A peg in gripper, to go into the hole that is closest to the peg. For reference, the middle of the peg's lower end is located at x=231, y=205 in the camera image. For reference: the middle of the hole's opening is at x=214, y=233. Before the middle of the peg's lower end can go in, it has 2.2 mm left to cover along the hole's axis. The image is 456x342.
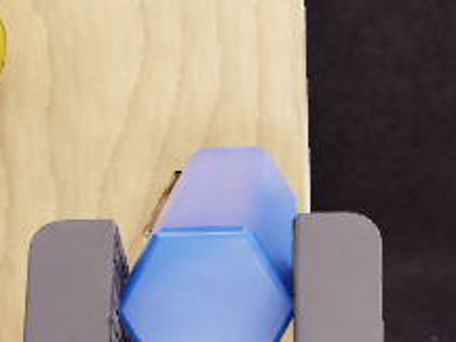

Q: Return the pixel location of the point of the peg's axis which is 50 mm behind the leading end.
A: x=207, y=298

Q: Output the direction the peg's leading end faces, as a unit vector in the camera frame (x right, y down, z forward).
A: [0.03, -0.16, 0.99]

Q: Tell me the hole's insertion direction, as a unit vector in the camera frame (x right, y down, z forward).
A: [0.05, -0.06, 1.00]

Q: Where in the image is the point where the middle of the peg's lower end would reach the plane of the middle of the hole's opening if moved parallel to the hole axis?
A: x=232, y=203

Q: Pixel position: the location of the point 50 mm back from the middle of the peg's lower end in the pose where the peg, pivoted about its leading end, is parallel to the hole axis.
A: x=195, y=241

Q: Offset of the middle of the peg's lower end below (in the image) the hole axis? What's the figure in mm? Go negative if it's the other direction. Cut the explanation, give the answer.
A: -3.7

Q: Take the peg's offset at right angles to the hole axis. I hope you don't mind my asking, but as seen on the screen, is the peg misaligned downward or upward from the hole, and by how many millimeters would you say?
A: Upward, 3.7 mm

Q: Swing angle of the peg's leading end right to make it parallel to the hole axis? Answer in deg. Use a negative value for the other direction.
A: 1

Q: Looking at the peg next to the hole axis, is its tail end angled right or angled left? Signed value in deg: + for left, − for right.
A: -1

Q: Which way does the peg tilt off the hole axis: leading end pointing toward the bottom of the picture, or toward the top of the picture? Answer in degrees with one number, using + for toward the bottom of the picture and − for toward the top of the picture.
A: -6

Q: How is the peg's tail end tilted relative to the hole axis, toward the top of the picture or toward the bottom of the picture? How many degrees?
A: down, 6 deg
